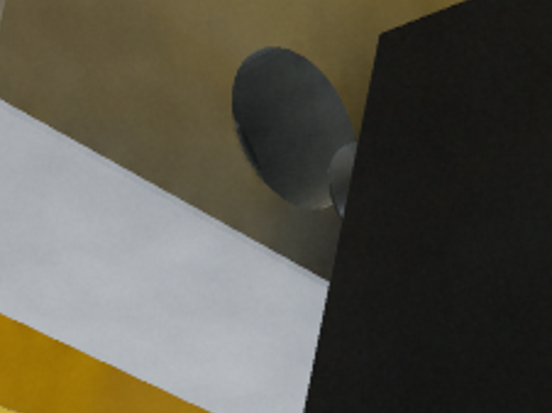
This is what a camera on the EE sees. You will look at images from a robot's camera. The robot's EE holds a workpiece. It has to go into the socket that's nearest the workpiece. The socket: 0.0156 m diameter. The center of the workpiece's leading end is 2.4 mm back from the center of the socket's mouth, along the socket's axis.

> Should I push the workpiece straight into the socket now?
No. Swing the workpiece's rear end 4° nearer to the camera, pivoting on its leading end. Move the workpiece 8.2 mm toward the top of the picture. Then slide it straight in.
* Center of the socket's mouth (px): (295, 127)
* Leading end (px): (359, 197)
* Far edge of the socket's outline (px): (344, 106)
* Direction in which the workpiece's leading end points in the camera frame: [-0.77, 0.37, 0.51]
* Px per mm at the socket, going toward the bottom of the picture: 11.0
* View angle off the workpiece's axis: 55°
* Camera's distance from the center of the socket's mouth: 16.7 cm
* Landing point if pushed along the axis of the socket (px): (341, 205)
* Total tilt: 4°
